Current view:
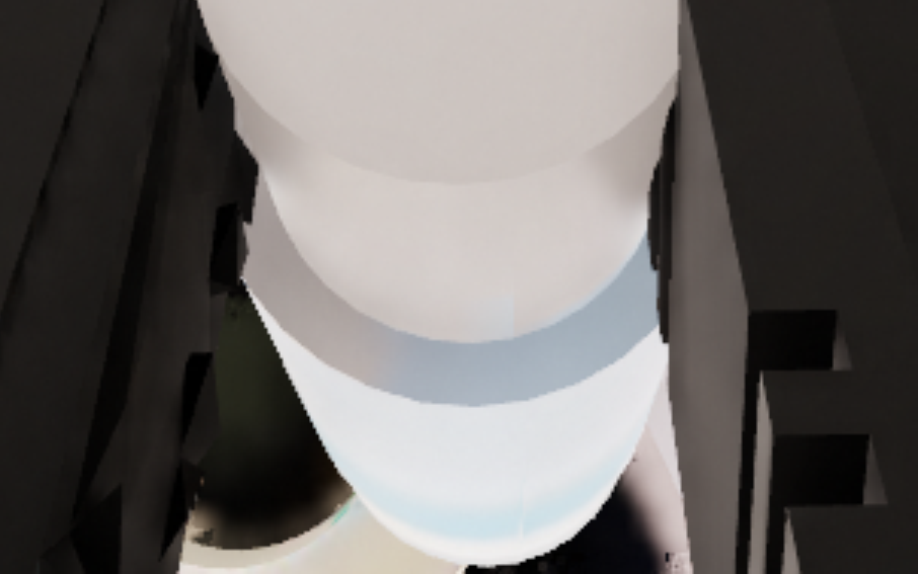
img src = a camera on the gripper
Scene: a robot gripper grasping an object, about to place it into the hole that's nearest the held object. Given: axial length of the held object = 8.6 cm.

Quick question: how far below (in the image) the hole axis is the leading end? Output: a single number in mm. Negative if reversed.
0.6
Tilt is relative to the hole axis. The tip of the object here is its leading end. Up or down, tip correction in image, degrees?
Up 11.4°
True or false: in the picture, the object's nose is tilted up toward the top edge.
False
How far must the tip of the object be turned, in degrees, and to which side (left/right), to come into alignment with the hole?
3.7 degrees, left
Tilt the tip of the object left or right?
Left
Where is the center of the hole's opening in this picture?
(234, 391)
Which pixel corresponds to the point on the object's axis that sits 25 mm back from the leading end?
(475, 333)
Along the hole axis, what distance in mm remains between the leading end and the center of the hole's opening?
Unclear from nearly end-on: about 15 to 33 mm. A side view would settle it.
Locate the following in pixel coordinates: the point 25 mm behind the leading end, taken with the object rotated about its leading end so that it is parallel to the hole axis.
(504, 420)
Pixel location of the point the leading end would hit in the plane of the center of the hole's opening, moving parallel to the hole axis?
(464, 398)
